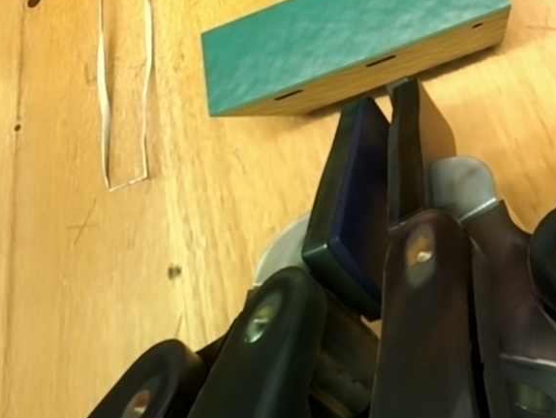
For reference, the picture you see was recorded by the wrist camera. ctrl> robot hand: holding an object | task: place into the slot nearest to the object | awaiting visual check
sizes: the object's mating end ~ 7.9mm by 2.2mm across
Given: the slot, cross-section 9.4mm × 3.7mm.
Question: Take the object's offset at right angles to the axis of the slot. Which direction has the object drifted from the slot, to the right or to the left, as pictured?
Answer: It has drifted to the right.

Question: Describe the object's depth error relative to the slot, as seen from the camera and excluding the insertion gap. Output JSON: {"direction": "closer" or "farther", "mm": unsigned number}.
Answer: {"direction": "closer", "mm": 3.7}
